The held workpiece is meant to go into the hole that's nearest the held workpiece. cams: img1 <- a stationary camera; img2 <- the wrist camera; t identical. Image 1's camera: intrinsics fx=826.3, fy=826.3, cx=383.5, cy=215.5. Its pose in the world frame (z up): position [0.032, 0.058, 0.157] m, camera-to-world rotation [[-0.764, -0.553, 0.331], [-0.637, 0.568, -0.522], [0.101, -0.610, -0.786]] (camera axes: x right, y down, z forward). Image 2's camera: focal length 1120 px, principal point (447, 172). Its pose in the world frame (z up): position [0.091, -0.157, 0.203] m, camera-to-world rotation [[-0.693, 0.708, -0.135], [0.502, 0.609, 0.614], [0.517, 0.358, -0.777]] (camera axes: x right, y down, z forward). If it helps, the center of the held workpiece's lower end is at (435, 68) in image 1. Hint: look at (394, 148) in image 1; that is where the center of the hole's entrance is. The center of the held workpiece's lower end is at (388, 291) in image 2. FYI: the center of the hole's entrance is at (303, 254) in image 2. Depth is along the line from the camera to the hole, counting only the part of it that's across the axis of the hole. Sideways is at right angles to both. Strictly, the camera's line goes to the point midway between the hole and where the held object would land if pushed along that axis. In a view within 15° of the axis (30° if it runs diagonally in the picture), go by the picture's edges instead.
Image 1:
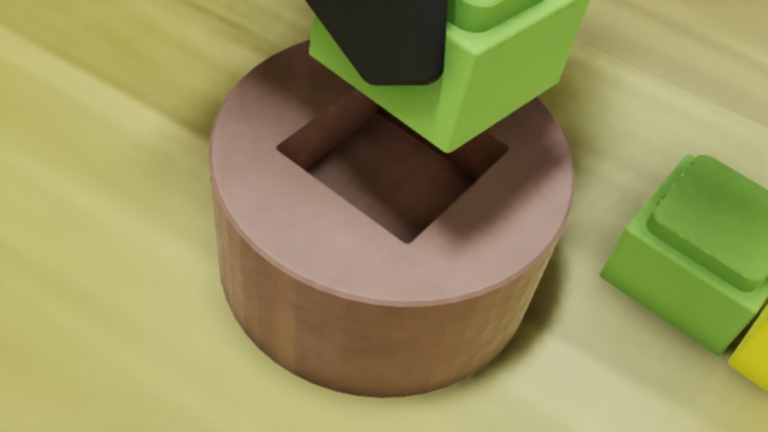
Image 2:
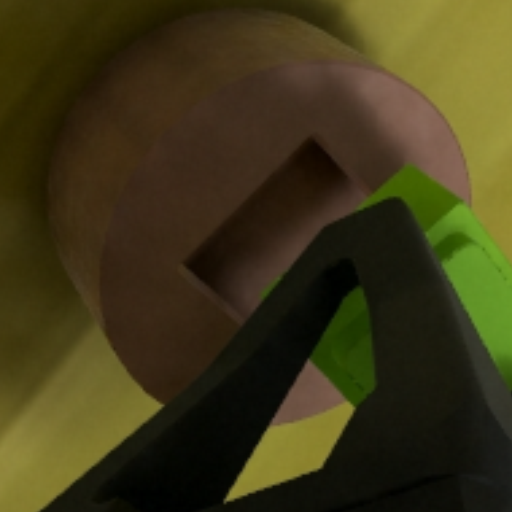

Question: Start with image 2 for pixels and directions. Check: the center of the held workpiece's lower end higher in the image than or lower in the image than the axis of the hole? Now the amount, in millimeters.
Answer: Higher, 6 mm

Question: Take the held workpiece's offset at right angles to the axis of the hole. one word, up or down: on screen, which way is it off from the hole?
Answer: up
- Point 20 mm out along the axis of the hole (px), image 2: (353, 303)

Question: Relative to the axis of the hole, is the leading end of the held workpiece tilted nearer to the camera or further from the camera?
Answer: Further

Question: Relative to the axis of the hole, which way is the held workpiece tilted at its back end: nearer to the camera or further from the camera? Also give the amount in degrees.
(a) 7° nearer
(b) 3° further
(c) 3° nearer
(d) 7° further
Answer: a

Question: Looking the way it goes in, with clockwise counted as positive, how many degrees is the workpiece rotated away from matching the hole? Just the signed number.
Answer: +4

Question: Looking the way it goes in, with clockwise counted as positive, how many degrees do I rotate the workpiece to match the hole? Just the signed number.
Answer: -4
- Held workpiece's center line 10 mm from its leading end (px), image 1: (448, 19)
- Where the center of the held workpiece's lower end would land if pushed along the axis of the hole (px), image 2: (324, 231)
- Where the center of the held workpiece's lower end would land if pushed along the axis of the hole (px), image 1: (417, 162)

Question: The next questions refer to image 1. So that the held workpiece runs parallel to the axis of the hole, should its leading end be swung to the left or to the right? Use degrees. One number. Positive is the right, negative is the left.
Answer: 3

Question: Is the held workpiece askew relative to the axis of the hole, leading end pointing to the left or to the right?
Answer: Left

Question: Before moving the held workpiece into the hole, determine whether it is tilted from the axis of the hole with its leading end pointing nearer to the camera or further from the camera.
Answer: Nearer
